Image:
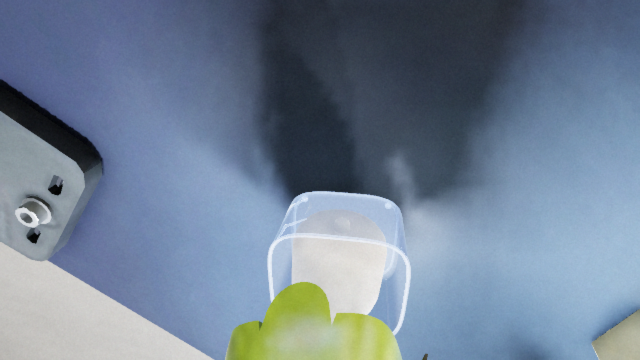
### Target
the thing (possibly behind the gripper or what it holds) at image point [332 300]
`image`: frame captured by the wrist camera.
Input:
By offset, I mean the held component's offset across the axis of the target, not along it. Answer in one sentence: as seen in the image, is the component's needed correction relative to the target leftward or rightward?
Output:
Its needed correction is rightward.
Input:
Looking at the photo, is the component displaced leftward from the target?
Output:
Yes
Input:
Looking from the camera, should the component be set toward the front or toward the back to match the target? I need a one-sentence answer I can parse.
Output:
It should be set toward the back.
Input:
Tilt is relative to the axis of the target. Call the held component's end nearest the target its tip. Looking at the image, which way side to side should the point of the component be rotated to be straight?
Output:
Right
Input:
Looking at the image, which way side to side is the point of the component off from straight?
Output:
Left
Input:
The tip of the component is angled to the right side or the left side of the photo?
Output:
It is angled to the left side.
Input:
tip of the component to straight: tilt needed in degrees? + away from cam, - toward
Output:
+8.1°
